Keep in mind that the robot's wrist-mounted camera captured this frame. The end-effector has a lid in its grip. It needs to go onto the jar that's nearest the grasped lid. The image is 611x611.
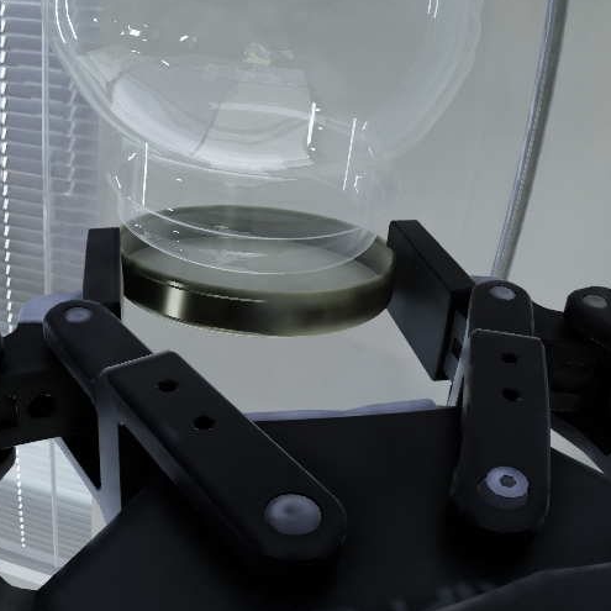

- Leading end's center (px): [255, 240]
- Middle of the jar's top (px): [247, 208]
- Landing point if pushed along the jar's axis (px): [261, 196]
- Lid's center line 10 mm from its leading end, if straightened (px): [250, 277]

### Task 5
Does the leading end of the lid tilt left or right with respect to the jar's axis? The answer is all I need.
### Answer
Left

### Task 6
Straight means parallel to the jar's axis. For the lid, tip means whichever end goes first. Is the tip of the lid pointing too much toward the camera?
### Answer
No

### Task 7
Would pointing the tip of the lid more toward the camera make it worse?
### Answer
No

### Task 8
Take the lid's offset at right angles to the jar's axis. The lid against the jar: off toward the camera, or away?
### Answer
away
